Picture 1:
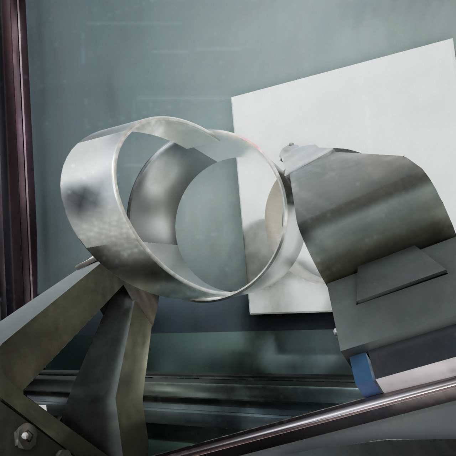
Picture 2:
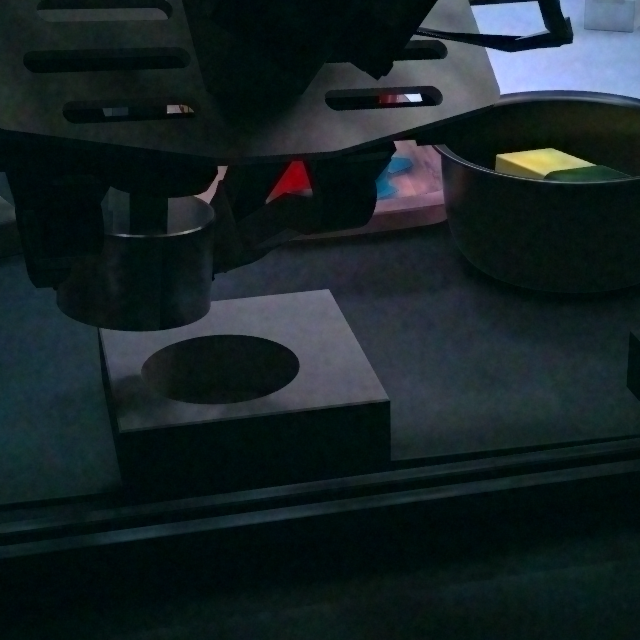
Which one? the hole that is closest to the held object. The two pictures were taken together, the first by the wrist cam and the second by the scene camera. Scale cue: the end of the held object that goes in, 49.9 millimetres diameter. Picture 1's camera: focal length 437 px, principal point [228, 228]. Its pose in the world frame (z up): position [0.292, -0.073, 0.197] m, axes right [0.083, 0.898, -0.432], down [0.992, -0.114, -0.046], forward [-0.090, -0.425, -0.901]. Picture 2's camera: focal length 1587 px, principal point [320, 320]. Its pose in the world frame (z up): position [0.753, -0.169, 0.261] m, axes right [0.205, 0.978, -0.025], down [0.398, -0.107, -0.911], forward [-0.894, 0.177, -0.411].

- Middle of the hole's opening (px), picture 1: [329, 216]
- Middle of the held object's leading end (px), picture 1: [236, 224]
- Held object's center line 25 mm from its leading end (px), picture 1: [209, 217]
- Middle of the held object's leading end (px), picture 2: [134, 301]
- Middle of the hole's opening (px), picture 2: [220, 367]
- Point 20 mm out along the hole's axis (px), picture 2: [217, 313]
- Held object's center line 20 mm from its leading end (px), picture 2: [135, 244]
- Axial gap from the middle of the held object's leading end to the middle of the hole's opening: 28 mm
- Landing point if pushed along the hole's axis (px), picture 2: [140, 378]
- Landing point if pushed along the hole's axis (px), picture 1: [264, 227]
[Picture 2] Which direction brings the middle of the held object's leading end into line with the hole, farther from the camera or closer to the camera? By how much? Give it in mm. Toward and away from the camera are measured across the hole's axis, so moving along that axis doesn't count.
4 mm farther
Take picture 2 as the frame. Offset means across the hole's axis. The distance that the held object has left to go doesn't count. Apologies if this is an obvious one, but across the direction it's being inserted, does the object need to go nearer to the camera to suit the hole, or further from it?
further
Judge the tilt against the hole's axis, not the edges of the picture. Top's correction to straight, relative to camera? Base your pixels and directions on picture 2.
2° toward the camera.
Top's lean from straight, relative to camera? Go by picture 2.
2° away from the camera.
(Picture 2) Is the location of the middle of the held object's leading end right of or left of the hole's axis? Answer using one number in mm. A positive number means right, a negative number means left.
-27
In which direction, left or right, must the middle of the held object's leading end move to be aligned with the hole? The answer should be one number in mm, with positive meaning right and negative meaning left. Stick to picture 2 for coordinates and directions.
27
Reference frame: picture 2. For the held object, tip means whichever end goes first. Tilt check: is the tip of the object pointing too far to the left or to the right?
left
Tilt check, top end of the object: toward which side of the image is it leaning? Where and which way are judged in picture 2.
Right
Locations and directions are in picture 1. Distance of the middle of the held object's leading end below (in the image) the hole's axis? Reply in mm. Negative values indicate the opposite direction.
9
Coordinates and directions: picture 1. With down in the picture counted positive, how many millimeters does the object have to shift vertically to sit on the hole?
-9 mm
